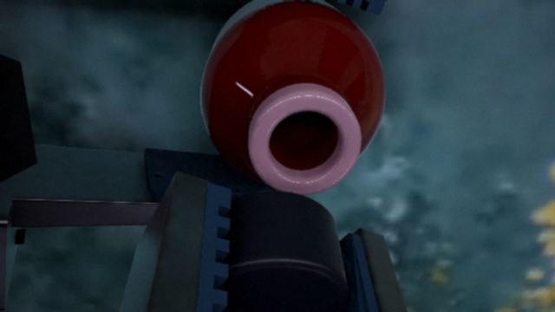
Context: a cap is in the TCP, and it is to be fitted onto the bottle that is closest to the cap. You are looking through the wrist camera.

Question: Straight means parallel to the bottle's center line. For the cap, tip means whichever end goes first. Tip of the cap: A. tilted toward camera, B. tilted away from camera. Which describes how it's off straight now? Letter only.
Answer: A
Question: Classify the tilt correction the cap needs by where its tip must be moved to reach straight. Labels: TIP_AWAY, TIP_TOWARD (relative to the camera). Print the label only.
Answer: TIP_AWAY
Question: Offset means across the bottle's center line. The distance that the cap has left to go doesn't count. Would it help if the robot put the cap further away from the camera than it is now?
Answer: No
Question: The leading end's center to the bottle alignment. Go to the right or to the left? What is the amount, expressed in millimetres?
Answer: Right, 9.3 mm
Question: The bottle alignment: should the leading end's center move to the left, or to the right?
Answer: Right
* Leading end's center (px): x=268, y=236
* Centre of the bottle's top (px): x=305, y=148
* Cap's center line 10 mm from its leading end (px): x=271, y=284
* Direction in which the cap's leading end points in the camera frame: [-0.07, -0.67, 0.74]
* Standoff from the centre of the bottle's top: 7.5 mm
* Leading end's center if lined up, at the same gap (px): x=310, y=167
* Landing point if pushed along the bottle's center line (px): x=266, y=213
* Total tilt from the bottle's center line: 15 deg
